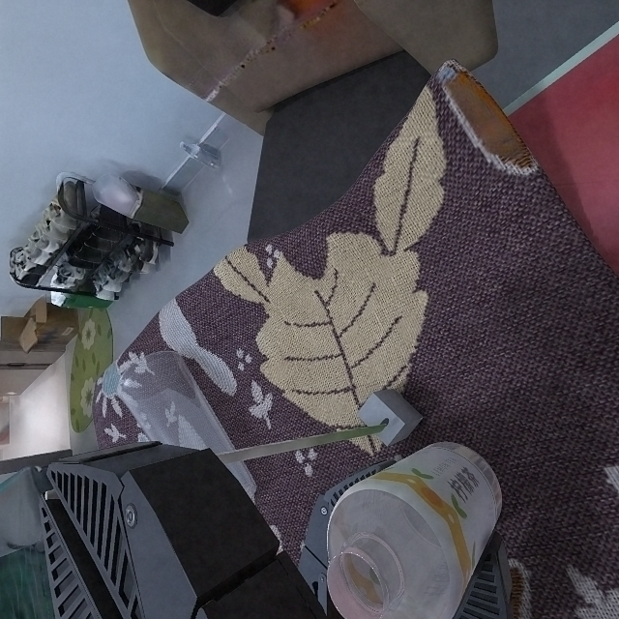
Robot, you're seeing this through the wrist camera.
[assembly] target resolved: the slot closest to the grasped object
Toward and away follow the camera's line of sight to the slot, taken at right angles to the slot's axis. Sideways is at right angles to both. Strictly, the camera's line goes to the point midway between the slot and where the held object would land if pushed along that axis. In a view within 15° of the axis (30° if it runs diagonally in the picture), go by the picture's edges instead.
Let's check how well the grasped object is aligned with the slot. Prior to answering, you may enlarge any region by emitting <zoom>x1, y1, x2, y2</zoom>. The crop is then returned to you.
<zoom>340, 380, 440, 480</zoom>
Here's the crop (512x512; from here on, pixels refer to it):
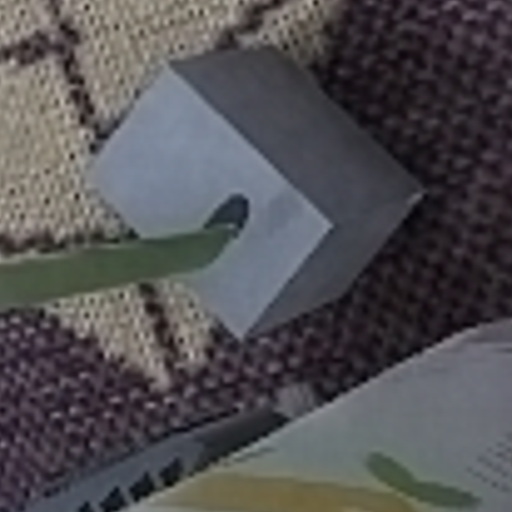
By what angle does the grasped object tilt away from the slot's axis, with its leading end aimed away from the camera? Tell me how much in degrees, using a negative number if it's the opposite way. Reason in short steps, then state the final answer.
If it were straight, the grasped object would be seen about 27° from end-on
It's seen about 33° from end-on
Its tail end leans 33 - 27 = 6° away from the camera, so its leading end points toward the camera
=> -6
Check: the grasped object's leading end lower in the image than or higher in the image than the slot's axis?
Lower
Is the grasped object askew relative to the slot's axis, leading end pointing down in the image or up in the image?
Down
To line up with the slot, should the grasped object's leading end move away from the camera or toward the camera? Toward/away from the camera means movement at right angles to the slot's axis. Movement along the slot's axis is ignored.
Away
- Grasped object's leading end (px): (218, 247)
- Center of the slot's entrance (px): (223, 225)
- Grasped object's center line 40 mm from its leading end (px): (42, 282)
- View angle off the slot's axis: 27°
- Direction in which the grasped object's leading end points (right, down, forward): [0.69, 0.13, 0.72]
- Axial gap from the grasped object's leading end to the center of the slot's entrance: 9.3 mm
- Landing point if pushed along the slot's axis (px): (246, 237)
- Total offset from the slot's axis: 3.7 mm
